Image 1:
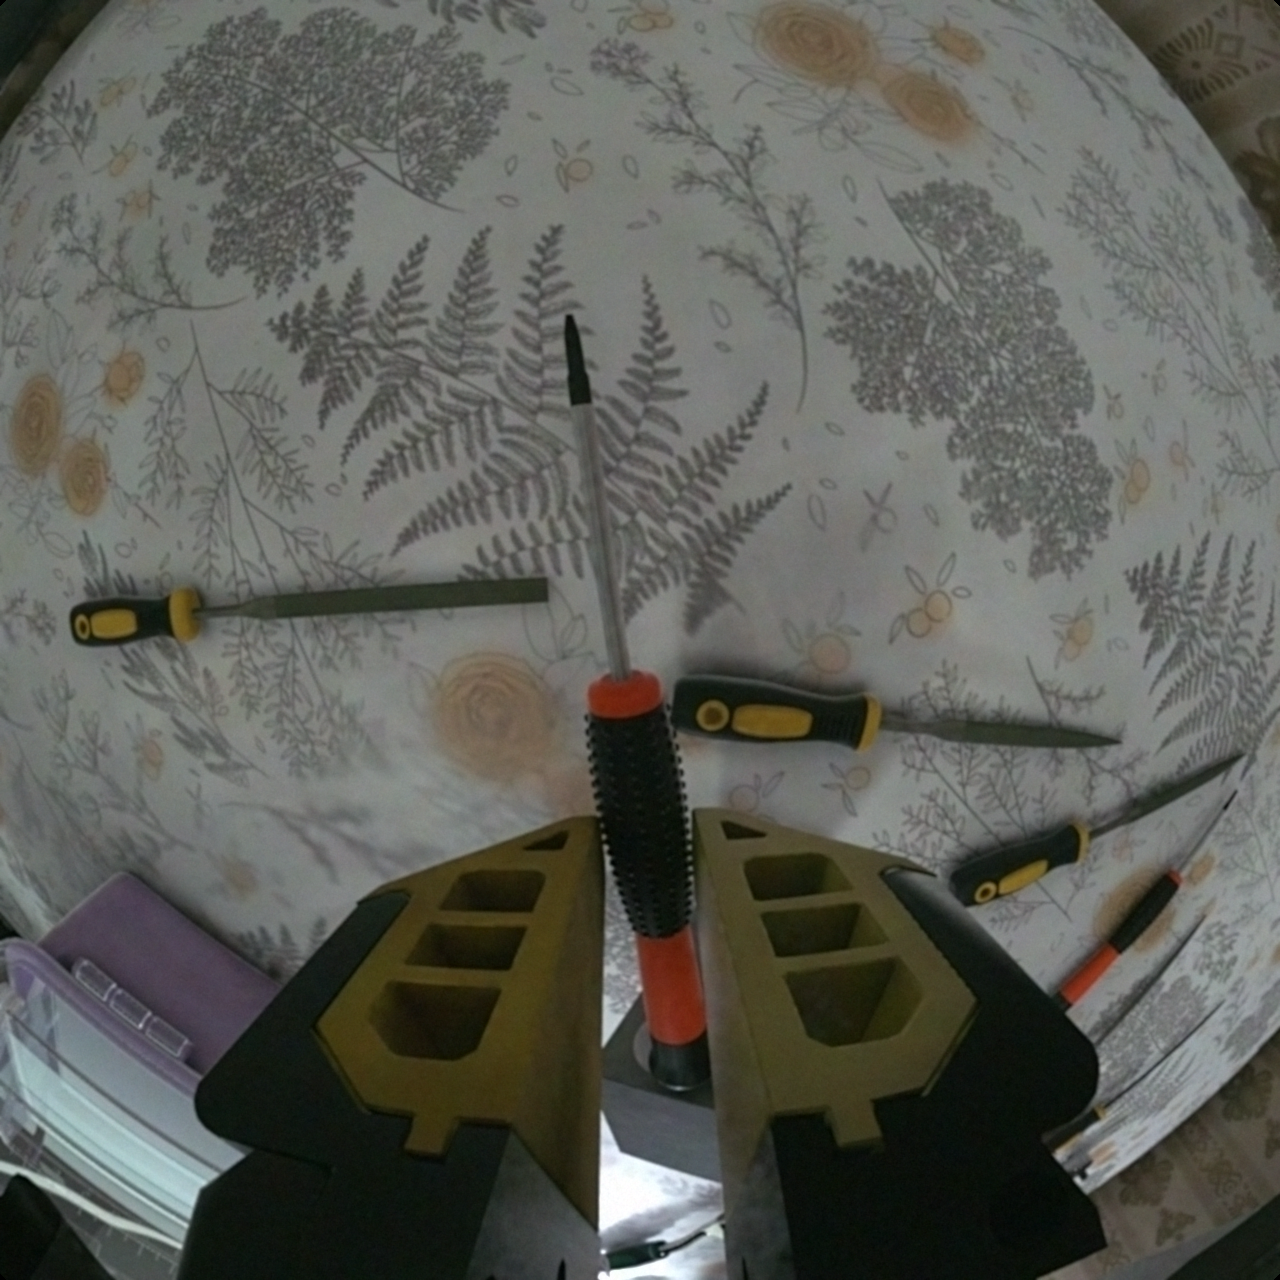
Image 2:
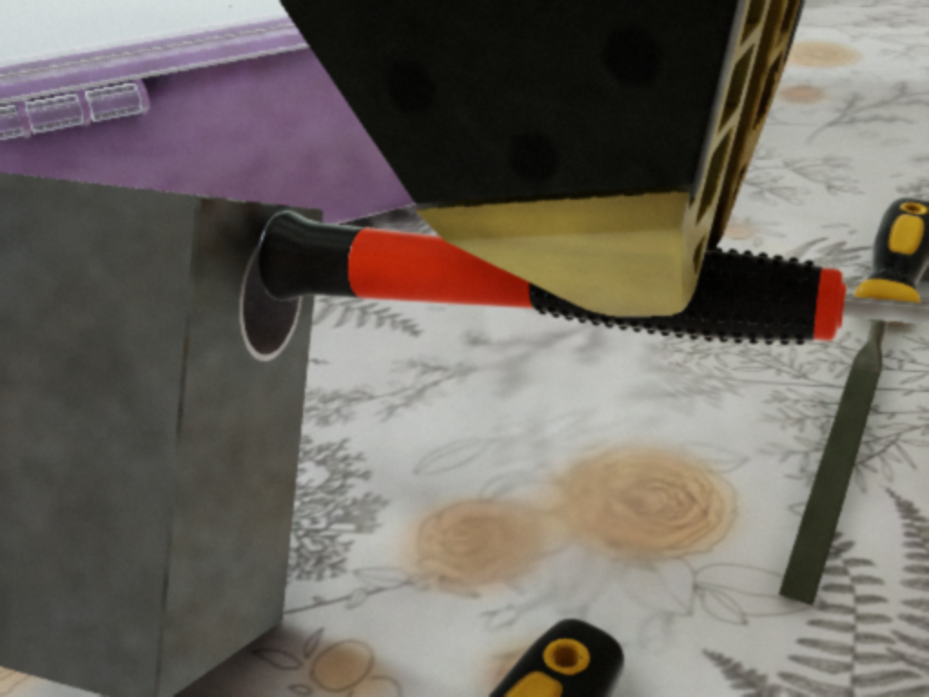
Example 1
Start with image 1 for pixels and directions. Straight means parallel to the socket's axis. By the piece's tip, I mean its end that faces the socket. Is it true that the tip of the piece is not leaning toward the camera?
Yes

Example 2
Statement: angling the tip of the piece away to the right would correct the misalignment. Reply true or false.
true

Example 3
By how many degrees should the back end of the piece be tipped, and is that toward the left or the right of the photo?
2°, toward the left.

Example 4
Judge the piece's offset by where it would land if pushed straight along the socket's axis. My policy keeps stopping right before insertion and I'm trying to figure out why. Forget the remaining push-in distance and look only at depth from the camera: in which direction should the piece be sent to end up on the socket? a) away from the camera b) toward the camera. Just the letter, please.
a

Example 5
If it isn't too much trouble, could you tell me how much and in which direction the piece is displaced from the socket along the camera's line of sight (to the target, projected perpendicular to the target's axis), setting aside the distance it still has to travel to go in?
8 mm toward the camera
